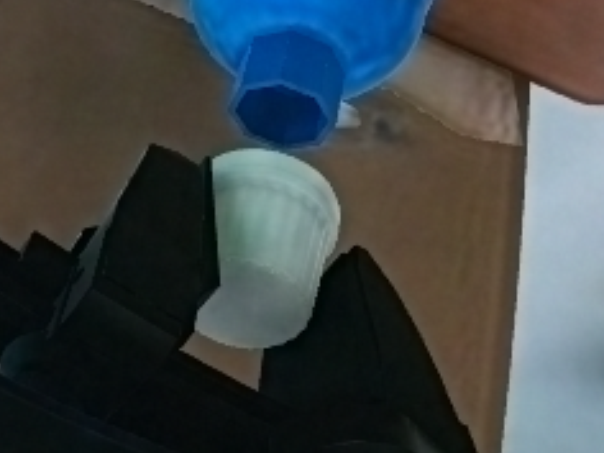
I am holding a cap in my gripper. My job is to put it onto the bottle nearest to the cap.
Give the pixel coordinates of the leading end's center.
[263, 206]
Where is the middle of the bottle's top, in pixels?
[281, 116]
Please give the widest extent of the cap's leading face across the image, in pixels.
153 px
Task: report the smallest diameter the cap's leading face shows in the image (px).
111 px
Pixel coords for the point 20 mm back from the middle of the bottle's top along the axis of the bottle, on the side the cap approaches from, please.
[261, 203]
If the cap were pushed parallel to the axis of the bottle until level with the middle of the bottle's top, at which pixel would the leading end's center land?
[285, 110]
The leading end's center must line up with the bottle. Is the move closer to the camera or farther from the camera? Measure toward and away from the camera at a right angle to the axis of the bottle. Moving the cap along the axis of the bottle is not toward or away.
Farther
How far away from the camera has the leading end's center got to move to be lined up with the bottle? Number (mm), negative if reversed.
1.9
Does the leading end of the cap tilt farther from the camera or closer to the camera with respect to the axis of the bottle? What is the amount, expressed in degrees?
Farther, 15°
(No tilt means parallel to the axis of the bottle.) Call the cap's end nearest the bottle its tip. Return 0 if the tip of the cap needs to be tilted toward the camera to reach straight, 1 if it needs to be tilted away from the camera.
0
